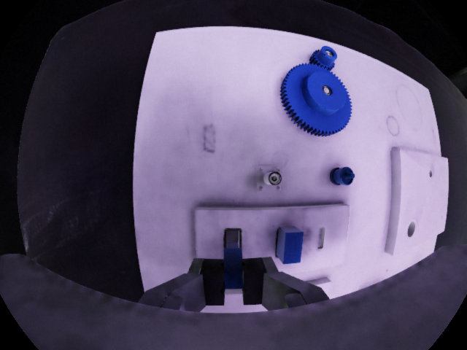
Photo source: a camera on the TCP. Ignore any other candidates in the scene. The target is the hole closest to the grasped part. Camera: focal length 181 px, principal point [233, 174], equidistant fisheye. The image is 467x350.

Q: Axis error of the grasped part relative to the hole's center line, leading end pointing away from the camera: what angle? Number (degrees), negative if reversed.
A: -5

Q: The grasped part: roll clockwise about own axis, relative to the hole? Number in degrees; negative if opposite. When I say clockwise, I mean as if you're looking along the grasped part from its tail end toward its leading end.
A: -3
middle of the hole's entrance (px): [232, 245]
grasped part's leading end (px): [233, 255]
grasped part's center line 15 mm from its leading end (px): [233, 269]
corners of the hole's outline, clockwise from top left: [225, 230], [239, 230], [239, 258], [225, 258]
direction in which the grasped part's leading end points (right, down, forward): [-0.02, -0.07, 1.00]
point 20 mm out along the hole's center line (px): [233, 257]
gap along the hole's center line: 16.5 mm
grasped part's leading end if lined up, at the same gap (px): [233, 254]
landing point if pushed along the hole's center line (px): [232, 245]
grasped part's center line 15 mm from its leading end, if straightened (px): [234, 267]
